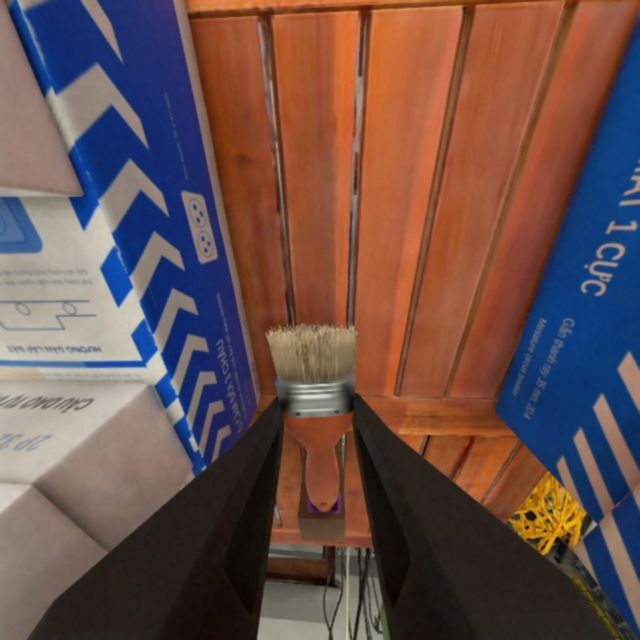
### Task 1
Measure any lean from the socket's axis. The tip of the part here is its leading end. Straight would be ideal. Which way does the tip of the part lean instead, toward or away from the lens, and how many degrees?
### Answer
Away from the lens, 4°
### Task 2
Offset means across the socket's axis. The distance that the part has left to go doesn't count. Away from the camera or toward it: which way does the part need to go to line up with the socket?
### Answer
away
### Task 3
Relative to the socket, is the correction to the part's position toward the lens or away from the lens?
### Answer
Away from the lens
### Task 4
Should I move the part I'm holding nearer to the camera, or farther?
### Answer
I should move it farther.
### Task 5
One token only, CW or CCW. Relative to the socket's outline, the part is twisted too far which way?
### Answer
CCW
